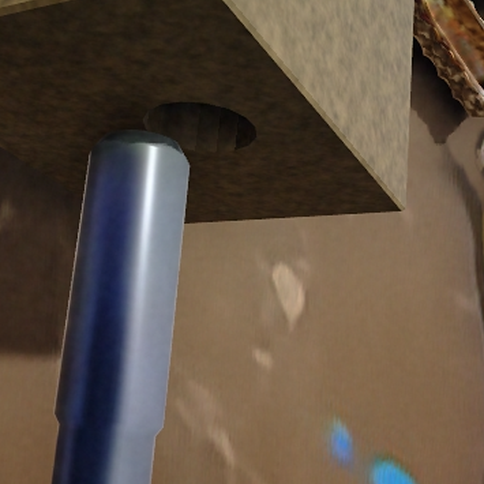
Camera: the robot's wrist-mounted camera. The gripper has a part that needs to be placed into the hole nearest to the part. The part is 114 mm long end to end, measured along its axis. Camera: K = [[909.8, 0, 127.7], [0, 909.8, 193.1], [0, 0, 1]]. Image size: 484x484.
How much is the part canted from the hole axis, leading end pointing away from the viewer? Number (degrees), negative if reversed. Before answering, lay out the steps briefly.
If it were straight, the part would be seen about 67° from end-on
It's seen about 73° from end-on
Its rear end leans 73 - 67 = 6° away from the viewer, so its leading end points toward the viewer
So: -6
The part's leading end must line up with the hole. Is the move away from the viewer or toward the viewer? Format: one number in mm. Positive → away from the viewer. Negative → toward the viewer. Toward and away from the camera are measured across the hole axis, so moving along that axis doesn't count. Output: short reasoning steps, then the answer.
Leading end at [141, 141], hole at [199, 128]
Gap along the axis ≈ 3.1 mm
Pushed straight in, it lands at [145, 119]
Its miss has a component of 1.5 px toward the viewer
Scale that way ≈ 3.24 px/mm
Offset = 1.5 / 3.24 = 0.5 mm
So: 0.5
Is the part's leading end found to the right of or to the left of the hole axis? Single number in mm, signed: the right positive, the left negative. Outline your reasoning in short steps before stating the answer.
Leading end at [141, 141], hole at [199, 128]
Gap along the axis ≈ 3.1 mm
Pushed straight in, it lands at [145, 119]
Its miss has a component of 55.1 px to the left
Scale that way ≈ 7.84 px/mm
Offset = 55.1 / 7.84 = 7.0 mm
So: -7.0
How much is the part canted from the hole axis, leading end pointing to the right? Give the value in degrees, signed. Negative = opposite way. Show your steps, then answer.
Leading end at [141, 141]
30 mm back along its center line: [113, 382]
If it were straight, that would be at [106, 379]
The difference has a component of 6.1 px to the right
At about 8.55 px/mm, that's 6.1 / 8.55 = 0.7 mm
Its rear end leans asin(0.7 / 30) = 1° that way, so its leading end points to the left
So: -1
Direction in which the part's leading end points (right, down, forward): [0.12, -0.96, 0.23]
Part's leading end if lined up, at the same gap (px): [196, 150]
